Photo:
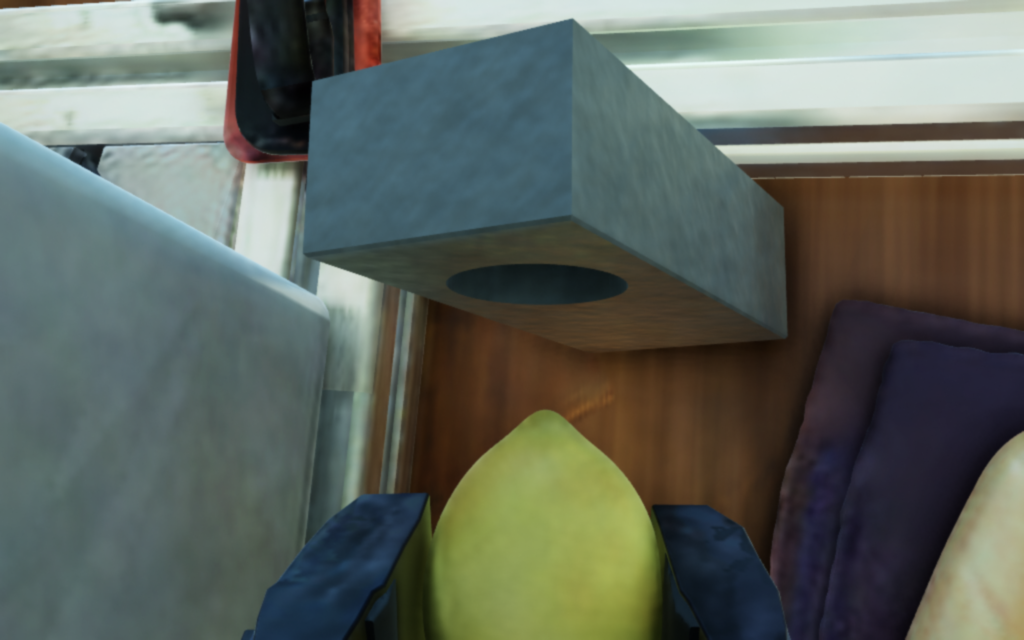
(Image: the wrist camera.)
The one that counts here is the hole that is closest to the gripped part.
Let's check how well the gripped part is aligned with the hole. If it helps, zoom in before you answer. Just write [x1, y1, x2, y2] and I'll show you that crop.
[170, 70, 740, 640]
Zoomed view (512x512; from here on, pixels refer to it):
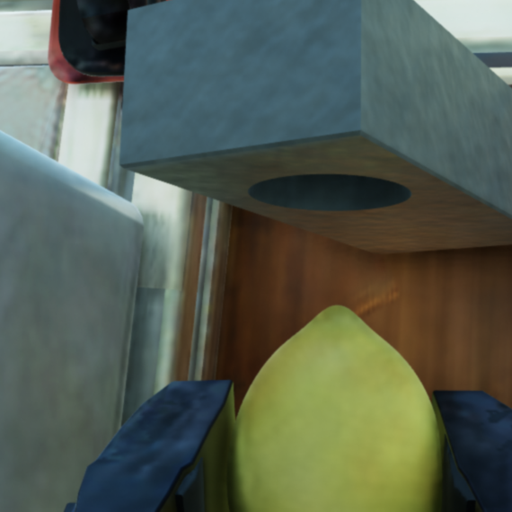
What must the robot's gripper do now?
Tilt the gripped part's back end 12.1° to the far side, pivoting on its leading end. Move the gripped part 0.0018 m left. Then guide it straight in.
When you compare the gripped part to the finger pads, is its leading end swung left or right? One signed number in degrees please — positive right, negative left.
+0.7
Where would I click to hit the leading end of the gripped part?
[337, 306]
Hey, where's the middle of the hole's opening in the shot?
[330, 193]
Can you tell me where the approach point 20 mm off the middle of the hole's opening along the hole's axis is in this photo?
[329, 290]
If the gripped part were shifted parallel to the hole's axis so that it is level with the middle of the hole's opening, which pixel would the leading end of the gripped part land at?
[338, 193]
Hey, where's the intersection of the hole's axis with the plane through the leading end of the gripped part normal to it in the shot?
[328, 306]
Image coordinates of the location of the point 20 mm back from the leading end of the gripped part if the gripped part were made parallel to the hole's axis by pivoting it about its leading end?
[336, 407]
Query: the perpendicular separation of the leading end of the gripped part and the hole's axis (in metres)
0.0018
